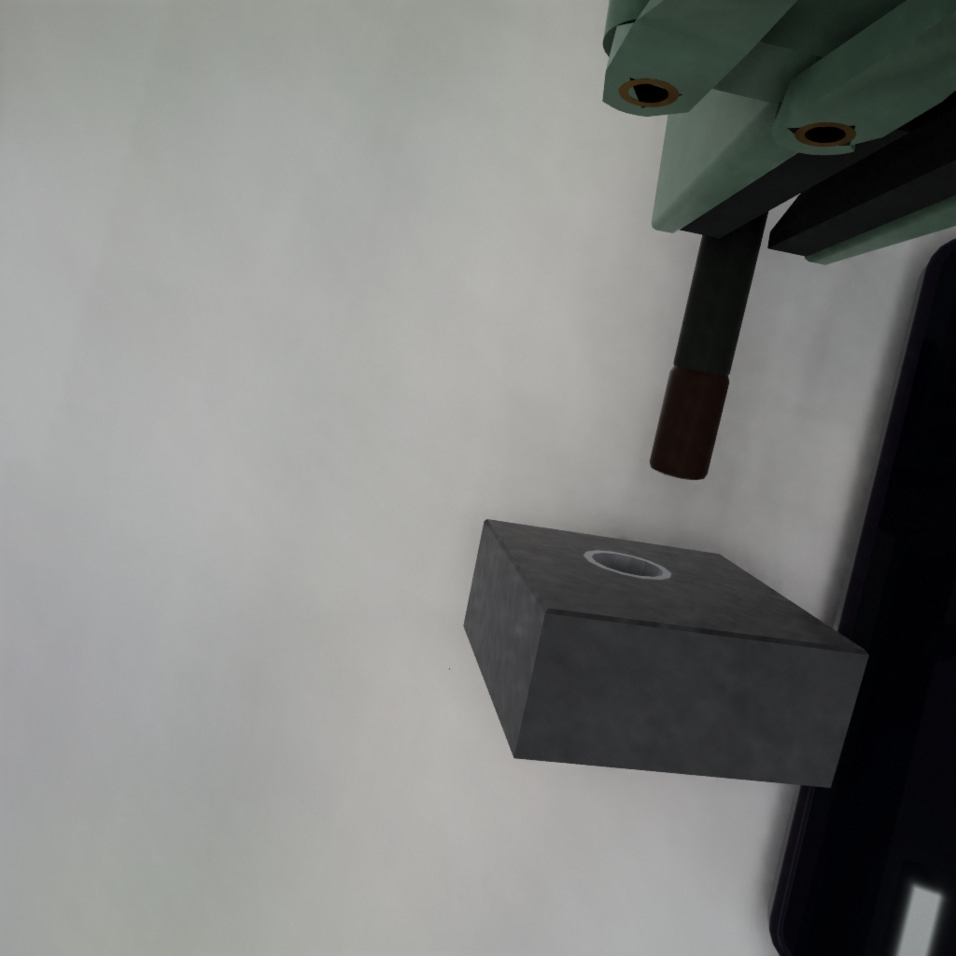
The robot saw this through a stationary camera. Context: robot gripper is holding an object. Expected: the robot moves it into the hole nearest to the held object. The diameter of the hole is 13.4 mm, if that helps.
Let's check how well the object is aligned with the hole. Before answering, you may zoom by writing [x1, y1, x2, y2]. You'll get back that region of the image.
[490, 290, 840, 640]
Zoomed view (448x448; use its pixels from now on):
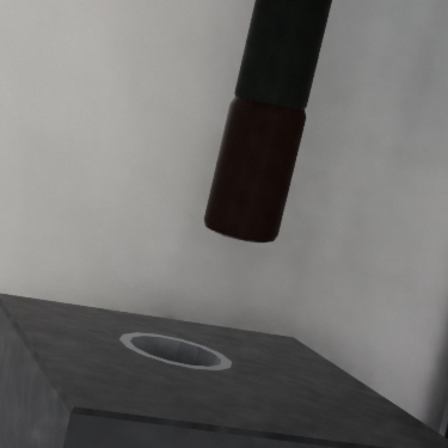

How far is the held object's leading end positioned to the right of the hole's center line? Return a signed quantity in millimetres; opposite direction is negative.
+5.1

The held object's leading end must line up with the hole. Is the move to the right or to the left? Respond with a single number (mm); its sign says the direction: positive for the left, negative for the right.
+5.1

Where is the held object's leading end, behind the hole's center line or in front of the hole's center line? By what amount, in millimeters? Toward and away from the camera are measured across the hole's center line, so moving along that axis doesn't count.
Behind, 8.5 mm

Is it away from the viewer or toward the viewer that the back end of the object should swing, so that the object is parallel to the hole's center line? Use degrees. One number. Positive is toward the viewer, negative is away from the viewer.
-1.3
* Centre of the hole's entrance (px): (175,350)
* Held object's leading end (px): (238,235)
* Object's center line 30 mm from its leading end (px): (285,33)
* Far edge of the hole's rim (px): (178,340)
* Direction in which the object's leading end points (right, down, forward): [-0.18, 0.96, 0.19]
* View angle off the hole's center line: 76.5°
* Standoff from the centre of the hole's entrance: 17.3 mm
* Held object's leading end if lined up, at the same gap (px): (202,234)
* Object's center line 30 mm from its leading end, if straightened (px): (286,34)
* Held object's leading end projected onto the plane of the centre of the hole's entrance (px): (212,346)
